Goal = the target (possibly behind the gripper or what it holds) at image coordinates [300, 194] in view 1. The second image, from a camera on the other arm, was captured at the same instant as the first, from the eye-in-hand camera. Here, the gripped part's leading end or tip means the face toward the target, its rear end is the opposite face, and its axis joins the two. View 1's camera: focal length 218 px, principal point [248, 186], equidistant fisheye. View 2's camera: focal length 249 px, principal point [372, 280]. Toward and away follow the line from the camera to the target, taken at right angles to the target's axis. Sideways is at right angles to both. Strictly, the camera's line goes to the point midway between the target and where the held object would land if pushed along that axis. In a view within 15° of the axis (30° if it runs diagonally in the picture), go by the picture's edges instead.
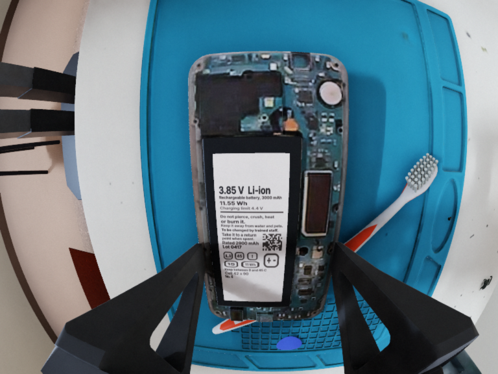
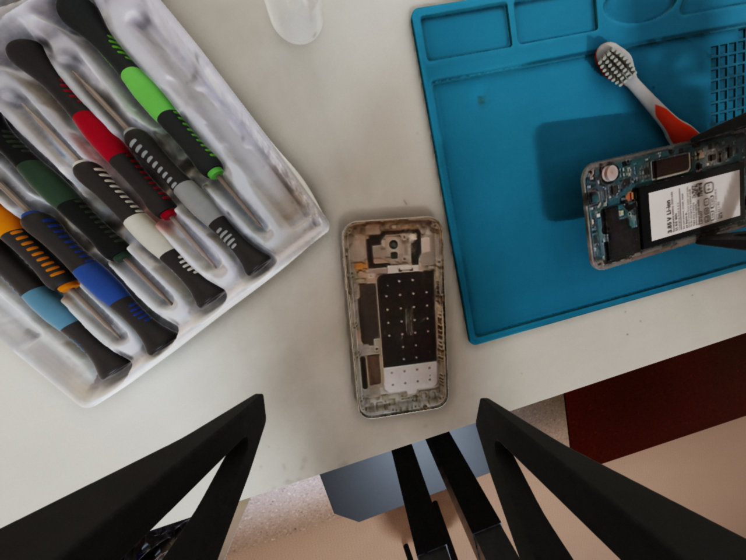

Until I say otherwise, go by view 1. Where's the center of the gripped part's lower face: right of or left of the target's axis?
Left
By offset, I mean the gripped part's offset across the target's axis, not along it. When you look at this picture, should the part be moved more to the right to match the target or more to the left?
right
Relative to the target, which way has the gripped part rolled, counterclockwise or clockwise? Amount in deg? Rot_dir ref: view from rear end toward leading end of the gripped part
1° counterclockwise
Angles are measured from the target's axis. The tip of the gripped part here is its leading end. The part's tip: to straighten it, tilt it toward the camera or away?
Away, by 3°.
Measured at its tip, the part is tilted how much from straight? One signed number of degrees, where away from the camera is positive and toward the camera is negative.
-3°
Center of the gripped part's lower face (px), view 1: [269, 213]
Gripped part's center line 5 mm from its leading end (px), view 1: [269, 217]
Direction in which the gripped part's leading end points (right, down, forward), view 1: [0.06, -0.26, 0.96]
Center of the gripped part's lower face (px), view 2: [671, 198]
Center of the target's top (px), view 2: [626, 180]
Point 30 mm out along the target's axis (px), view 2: [677, 169]
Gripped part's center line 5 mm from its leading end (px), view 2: [682, 196]
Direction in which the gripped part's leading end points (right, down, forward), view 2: [-0.18, -0.11, 0.98]
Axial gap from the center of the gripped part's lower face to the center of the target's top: 25 mm
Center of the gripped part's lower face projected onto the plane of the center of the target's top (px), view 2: [630, 203]
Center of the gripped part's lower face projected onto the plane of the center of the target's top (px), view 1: [268, 199]
